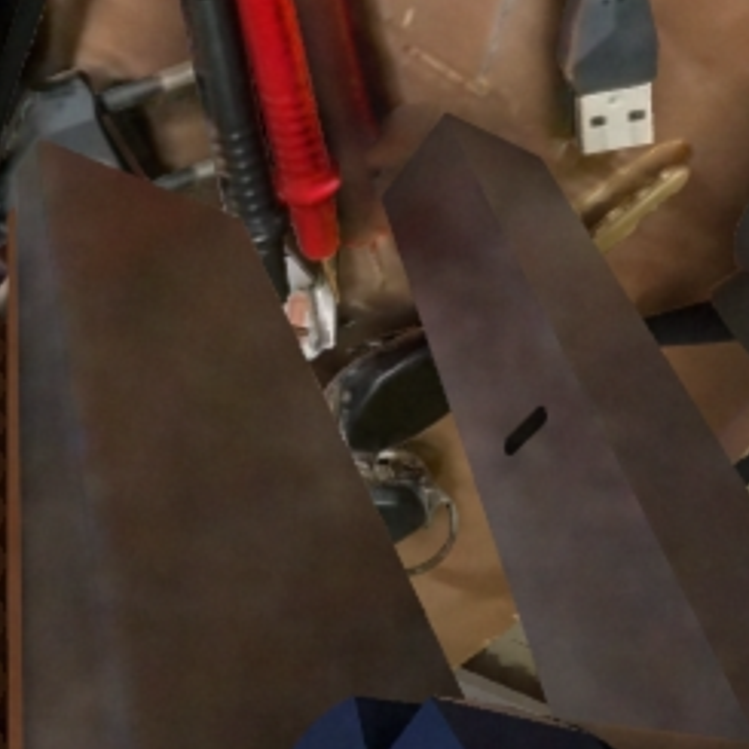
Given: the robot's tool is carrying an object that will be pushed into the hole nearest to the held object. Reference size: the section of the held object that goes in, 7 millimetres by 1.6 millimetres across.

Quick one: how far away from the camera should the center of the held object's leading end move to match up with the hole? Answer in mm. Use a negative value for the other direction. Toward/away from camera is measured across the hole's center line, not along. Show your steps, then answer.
Leading end at [294, 344], hole at [525, 431]
Gap along the axis ≈ 33.6 mm
Pushed straight in, it lands at [541, 435]
Its miss has a component of 17.0 px closer to the camera
Scale that way ≈ 5.93 px/mm
Offset = 17.0 / 5.93 = 2.9 mm
Answer: 2.9

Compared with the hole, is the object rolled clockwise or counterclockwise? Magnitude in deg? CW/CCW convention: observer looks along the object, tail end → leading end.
9° clockwise
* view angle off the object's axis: 54°
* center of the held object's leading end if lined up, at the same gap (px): [282, 341]
